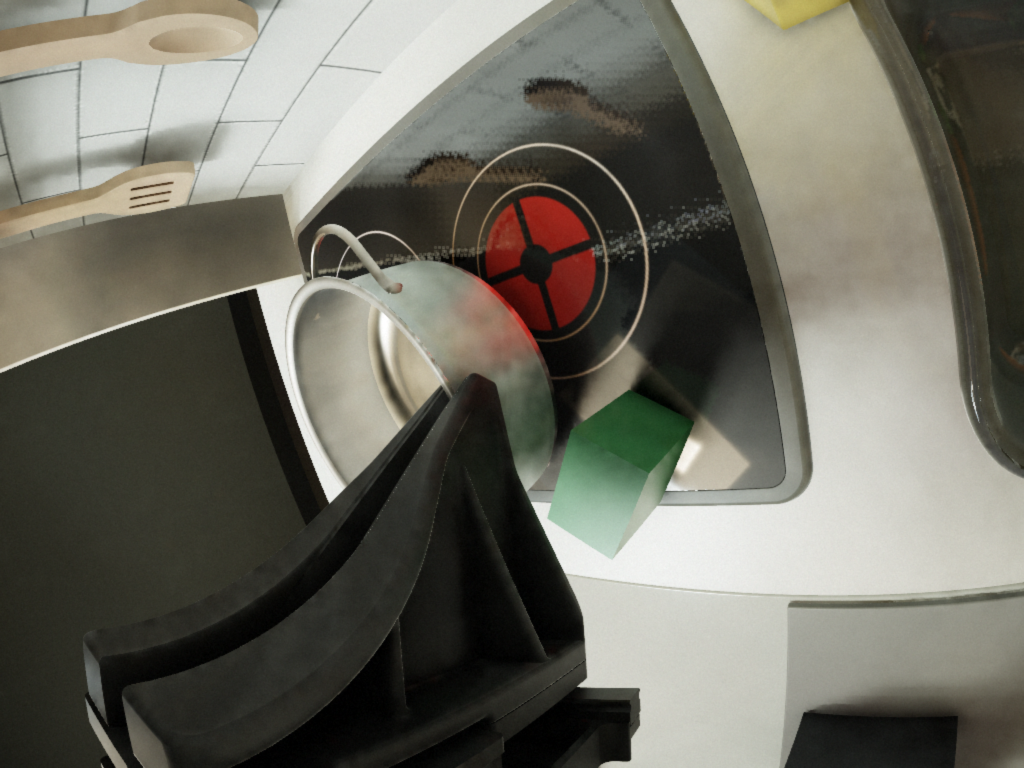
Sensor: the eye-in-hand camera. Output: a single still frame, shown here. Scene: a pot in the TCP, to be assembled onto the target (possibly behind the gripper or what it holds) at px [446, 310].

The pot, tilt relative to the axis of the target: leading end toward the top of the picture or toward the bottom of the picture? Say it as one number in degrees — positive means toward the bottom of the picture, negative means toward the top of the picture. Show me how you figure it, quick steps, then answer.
Leading end at [460, 379]
50 mm back along its center line: [371, 431]
If it were straight, that would be at [366, 417]
The difference has a component of 15.0 px toward the bottom of the picture
At about 2.63 px/mm, that's 15.0 / 2.63 = 5.7 mm
Its back end leans asin(5.7 / 50) = 7° that way, so its leading end points toward the top of the picture
Final answer: -7
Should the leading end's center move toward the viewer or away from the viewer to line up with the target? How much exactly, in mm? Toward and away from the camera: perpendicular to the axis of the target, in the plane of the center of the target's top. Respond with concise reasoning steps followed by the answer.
Leading end at [460, 379], target at [446, 310]
Gap along the axis ≈ 9.0 mm
Pushed straight on, it lands at [474, 373]
Its miss has a component of 6.9 px toward the viewer
Scale that way ≈ 1.45 px/mm
Offset = 6.9 / 1.45 = 4.8 mm
Final answer: 4.8 mm away
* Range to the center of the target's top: 21.4 cm
